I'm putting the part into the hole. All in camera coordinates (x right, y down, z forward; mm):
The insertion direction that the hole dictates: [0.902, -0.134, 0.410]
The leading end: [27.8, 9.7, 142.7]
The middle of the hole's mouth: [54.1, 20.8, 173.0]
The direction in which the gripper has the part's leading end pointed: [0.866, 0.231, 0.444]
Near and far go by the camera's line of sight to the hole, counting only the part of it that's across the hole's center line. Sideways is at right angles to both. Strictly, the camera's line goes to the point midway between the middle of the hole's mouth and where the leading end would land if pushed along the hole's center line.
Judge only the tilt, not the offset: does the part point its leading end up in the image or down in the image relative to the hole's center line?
Down

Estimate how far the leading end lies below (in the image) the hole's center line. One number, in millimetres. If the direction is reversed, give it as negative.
-11.8

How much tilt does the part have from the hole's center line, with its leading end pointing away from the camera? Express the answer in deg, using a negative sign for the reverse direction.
7.6

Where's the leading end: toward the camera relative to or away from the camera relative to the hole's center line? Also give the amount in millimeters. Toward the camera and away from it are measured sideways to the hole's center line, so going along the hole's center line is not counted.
Toward, 19.8 mm
